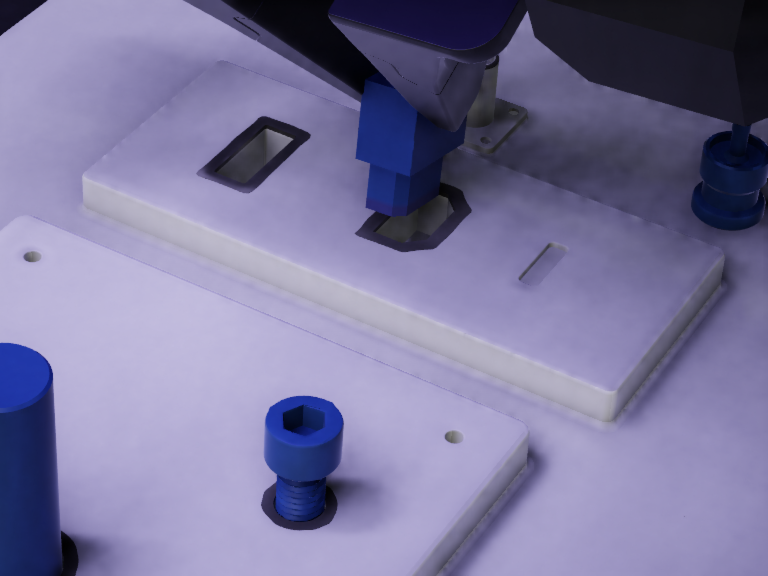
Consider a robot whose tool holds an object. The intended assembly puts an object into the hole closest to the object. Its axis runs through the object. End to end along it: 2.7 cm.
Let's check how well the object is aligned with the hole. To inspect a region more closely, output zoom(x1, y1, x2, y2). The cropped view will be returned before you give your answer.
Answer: zoom(280, 40, 510, 270)
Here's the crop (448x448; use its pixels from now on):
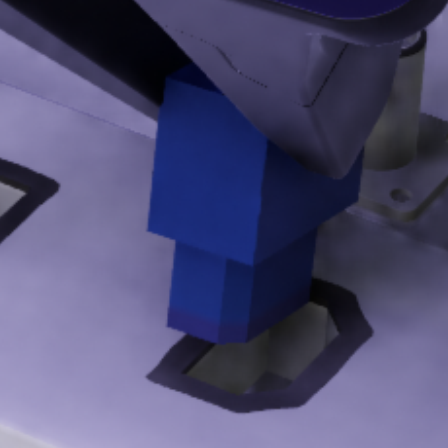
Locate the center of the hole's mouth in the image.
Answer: [270, 341]
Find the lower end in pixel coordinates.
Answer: [243, 311]
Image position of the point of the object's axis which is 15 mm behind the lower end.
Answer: [258, 172]
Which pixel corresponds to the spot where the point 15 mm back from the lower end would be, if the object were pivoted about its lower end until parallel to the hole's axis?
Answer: [251, 188]
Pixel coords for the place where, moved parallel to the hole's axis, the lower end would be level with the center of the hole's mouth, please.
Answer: [241, 334]
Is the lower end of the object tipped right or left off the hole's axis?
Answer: Left
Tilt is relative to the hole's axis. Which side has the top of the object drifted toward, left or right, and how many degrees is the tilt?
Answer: Right, 2°
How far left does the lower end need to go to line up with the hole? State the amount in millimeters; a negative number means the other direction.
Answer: -2.9
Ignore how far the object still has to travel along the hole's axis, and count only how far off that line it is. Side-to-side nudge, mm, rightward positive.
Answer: 2.9 mm
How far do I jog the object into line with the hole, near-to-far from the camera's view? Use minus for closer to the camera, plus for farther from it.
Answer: -0.7 mm
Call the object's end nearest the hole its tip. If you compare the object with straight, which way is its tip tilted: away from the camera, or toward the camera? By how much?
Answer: Toward the camera, 12 degrees
